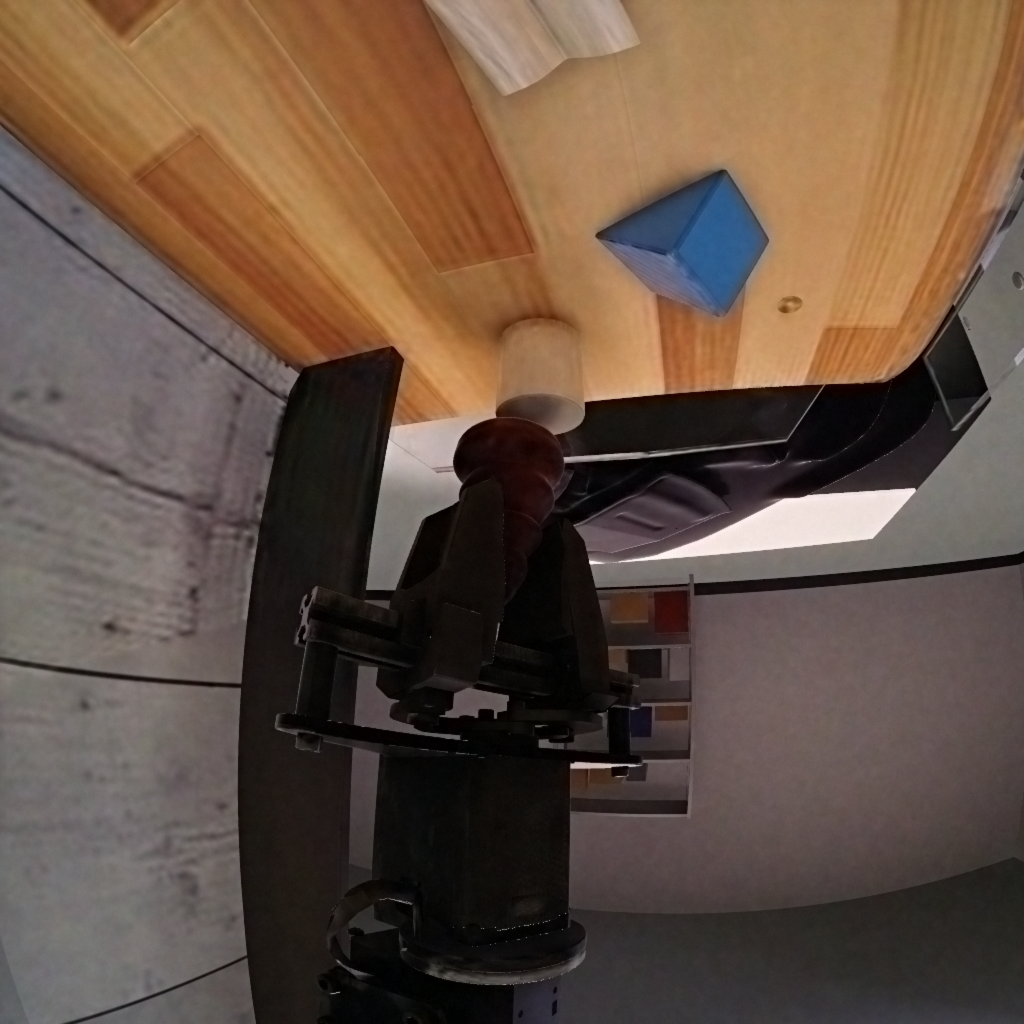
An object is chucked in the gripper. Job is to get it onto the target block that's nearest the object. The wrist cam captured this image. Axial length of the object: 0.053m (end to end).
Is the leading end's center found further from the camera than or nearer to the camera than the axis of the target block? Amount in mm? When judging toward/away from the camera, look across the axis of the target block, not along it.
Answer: nearer, 0.6 mm

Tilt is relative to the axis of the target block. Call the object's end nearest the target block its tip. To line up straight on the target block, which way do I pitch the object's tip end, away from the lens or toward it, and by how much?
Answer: Toward the lens, 14°

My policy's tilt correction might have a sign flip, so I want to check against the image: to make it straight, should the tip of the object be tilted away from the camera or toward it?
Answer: The tip should be tilted toward the camera.

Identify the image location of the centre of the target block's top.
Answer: x=540, y=417

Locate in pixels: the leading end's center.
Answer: x=509, y=445

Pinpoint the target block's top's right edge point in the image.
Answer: x=585, y=418

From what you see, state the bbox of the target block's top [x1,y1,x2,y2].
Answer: [495, 394, 584, 436]

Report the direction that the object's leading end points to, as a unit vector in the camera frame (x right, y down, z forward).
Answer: [0.04, -0.86, 0.51]

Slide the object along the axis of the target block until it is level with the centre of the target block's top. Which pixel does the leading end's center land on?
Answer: x=510, y=415
